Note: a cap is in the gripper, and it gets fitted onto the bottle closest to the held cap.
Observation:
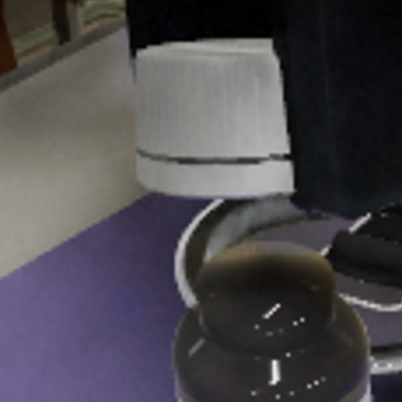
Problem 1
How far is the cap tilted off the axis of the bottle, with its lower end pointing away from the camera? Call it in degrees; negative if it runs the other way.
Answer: -16
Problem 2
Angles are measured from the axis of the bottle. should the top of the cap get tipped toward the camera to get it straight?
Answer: yes
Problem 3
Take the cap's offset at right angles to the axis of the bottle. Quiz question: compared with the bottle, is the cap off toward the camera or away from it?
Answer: Toward it
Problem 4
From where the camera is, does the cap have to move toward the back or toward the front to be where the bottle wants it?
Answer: back
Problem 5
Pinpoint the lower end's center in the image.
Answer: (240, 175)
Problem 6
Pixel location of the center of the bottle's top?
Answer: (264, 277)
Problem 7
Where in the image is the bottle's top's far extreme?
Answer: (261, 240)
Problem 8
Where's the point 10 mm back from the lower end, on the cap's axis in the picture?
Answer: (237, 79)
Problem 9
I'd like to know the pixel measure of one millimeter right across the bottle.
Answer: 8.7
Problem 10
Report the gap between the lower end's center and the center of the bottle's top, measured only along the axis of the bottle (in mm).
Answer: 15
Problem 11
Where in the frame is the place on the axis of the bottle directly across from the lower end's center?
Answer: (257, 162)
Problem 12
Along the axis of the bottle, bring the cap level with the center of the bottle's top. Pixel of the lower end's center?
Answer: (249, 291)
